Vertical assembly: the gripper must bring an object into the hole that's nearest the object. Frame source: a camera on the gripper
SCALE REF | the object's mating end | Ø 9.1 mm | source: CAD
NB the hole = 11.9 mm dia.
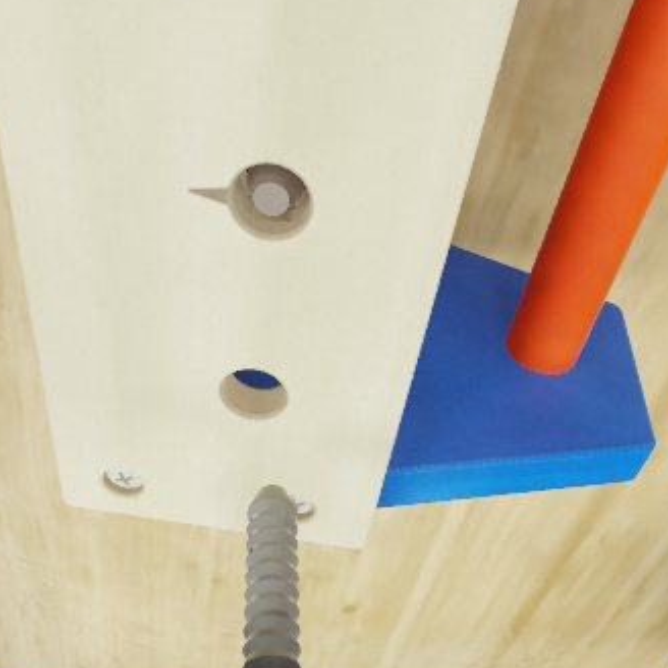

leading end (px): (272, 494)
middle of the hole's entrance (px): (253, 395)
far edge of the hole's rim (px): (249, 418)
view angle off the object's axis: 49°
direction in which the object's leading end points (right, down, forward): [-0.04, -0.72, 0.69]
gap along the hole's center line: 15.5 mm
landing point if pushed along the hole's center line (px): (282, 434)
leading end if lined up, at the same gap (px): (240, 456)
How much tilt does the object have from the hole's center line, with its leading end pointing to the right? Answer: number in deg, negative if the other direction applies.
-7
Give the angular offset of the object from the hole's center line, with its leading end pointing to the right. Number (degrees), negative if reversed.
-7
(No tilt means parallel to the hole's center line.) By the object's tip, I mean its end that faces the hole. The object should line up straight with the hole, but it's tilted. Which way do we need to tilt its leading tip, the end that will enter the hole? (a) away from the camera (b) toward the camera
b
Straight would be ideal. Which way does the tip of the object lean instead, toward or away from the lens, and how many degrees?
Away from the lens, 2°
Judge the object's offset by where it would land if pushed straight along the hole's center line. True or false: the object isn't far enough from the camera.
False
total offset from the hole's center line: 11.2 mm
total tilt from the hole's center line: 8°
